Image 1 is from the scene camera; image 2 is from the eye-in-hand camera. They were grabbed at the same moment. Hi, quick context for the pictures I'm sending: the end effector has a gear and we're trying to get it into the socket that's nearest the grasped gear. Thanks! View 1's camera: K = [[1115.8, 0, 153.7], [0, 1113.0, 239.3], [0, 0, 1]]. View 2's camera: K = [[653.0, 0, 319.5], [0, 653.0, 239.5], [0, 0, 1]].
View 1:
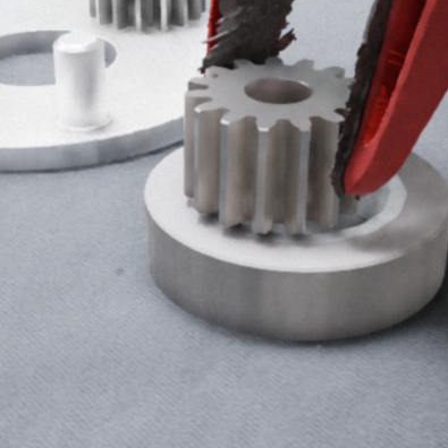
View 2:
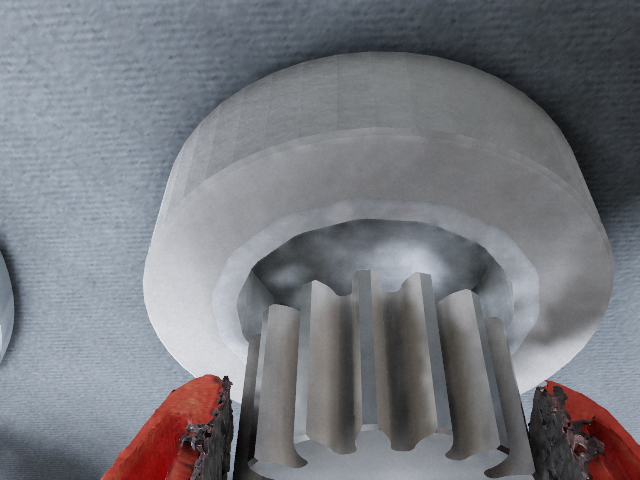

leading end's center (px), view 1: [273, 190]
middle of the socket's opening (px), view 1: [296, 187]
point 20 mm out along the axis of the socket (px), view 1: [300, 111]
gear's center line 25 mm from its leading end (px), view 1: [278, 92]
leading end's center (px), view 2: [376, 354]
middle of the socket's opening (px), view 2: [374, 318]
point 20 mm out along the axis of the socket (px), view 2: [380, 432]
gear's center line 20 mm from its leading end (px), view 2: [382, 468]
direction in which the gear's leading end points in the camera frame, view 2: [0.02, -0.70, 0.72]
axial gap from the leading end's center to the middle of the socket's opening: 1.8 mm
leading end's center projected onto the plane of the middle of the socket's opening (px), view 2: [375, 345]
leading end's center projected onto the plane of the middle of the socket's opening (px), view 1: [273, 197]
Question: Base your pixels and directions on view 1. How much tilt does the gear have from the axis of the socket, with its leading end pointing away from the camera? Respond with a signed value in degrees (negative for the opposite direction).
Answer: -1
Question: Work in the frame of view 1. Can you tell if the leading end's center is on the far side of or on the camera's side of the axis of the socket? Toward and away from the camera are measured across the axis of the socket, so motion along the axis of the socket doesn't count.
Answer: camera's side
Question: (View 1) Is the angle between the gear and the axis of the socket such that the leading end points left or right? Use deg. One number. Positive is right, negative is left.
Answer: -1
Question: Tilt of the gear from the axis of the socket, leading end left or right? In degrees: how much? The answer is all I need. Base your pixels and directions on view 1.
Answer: left, 1°
